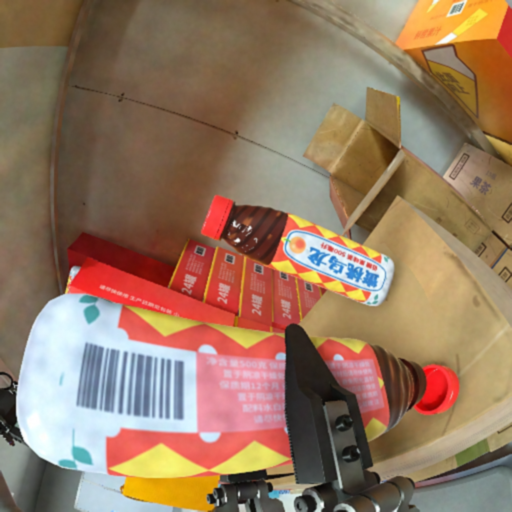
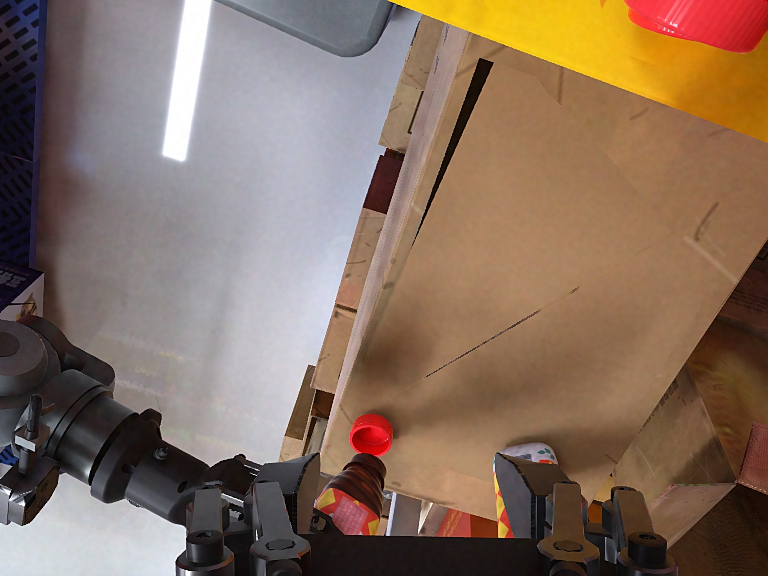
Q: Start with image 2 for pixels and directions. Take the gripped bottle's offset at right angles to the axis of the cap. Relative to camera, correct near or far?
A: Near

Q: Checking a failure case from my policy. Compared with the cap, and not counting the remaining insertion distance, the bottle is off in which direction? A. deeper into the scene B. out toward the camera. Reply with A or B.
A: A

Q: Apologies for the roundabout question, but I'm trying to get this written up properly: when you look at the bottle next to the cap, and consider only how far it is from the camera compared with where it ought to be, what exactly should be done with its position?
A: Move it closer to the camera

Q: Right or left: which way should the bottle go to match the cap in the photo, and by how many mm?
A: Left, 2.5 mm

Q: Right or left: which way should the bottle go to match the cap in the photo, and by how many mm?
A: Left, 2.5 mm

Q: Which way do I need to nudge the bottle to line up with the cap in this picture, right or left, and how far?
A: Left, 2.5 mm

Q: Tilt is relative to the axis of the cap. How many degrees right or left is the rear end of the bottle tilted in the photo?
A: 12° left.

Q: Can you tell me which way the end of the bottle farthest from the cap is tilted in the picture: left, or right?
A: Left
